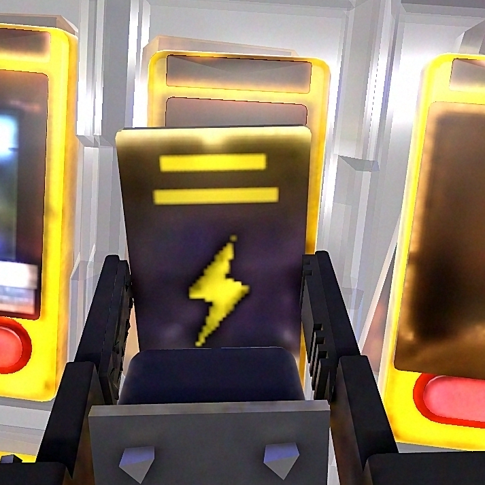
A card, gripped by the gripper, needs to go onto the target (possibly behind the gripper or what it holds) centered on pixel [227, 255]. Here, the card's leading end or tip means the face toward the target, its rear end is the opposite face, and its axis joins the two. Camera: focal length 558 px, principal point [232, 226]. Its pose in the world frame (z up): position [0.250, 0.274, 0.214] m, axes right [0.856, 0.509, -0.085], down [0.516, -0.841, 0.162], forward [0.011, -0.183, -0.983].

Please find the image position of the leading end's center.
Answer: [217, 278]

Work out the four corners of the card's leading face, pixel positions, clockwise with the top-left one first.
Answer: [115, 127], [310, 123], [296, 394], [145, 398]

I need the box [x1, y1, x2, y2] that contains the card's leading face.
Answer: [115, 123, 310, 398]

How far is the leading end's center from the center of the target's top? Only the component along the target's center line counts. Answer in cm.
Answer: Hard to tell when looking along the axis: roughly 1.40 to 3.30 cm. A side view would settle it.

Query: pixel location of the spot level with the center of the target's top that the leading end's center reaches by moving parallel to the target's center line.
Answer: [227, 256]

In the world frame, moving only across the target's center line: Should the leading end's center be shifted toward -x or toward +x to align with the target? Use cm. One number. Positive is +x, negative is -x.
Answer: -0.03

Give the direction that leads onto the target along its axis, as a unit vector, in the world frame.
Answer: [0.00, 0.00, -1.00]

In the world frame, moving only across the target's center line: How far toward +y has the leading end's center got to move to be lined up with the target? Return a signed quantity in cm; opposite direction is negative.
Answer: 0.03

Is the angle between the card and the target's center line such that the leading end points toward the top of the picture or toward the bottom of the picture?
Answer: up

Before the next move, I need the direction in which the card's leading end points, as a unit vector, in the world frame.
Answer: [-0.24, 0.20, -0.95]

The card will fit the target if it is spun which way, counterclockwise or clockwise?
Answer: clockwise

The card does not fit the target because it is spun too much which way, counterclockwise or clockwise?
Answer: counterclockwise

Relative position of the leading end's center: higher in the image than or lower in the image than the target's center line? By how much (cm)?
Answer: 0.04 cm lower

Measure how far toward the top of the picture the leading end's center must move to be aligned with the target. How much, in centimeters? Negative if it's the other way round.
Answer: 0.04

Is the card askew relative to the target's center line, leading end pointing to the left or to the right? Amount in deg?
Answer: 5.9° left

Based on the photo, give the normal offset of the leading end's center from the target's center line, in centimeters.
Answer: 0.04
